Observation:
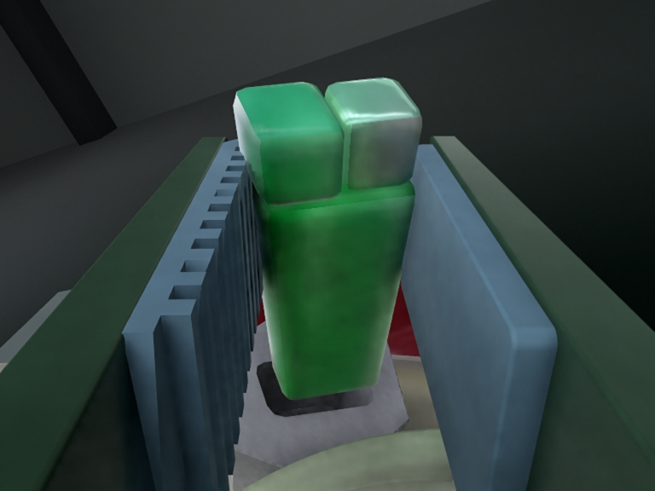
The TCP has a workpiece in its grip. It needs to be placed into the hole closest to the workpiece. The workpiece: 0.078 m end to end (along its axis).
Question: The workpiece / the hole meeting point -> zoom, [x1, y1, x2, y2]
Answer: [150, 90, 520, 460]
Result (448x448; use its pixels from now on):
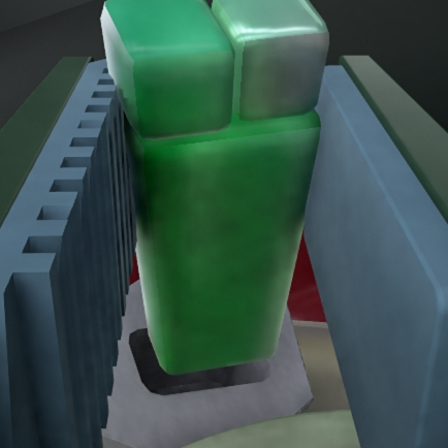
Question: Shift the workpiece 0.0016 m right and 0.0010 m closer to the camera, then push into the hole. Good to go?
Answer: No. That move goes the wrong way. Swing the workpiece's tail end 5.7° right, pivoting on its leading end. Move the workpiece 0.0016 m left and 0.0010 m closer to the camera. Then guide it straight in.
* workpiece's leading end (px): (211, 346)
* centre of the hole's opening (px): (199, 355)
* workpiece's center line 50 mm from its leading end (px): (222, 188)
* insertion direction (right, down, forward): [-0.13, 0.58, 0.80]
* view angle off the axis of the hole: 22.9°
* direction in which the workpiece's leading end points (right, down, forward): [-0.03, 0.59, 0.81]
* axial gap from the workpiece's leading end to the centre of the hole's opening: 0.0032 m
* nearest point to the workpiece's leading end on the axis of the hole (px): (201, 348)
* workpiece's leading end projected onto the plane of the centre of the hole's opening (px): (209, 353)
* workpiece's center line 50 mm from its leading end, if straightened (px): (262, 190)
